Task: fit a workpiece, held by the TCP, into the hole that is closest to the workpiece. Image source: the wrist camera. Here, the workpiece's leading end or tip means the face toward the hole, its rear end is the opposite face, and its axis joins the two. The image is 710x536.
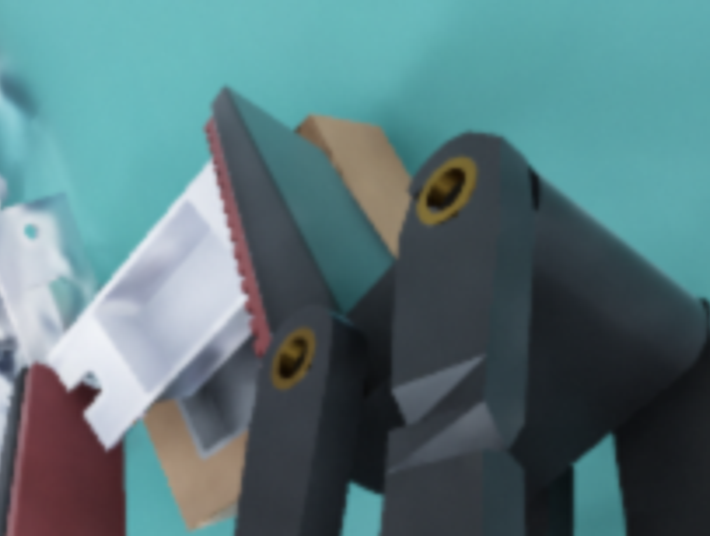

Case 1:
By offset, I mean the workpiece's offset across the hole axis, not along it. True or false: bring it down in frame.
True

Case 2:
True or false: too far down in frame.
False

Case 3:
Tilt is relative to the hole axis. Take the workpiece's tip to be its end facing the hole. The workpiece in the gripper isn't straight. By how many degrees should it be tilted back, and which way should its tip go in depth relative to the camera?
13.4°, tip toward the camera

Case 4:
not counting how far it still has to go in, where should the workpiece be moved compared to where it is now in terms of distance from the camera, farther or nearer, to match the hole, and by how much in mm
farther, 2.9 mm

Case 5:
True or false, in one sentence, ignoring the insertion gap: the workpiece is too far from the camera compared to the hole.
False, it is not too far from the camera.

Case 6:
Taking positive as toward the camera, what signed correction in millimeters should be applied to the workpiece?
-2.9 mm

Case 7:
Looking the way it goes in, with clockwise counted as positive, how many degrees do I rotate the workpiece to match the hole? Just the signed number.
+12.0

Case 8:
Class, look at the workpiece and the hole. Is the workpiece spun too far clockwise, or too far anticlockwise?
anticlockwise

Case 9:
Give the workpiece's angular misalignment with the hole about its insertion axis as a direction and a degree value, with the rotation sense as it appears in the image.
anticlockwise 12.0 deg

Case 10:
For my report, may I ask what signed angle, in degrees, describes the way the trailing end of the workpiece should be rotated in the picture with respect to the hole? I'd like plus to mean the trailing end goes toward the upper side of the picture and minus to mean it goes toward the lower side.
-5.0°

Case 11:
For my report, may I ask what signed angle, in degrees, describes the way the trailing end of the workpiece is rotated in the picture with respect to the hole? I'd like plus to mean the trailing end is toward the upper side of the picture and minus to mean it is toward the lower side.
+5.0°
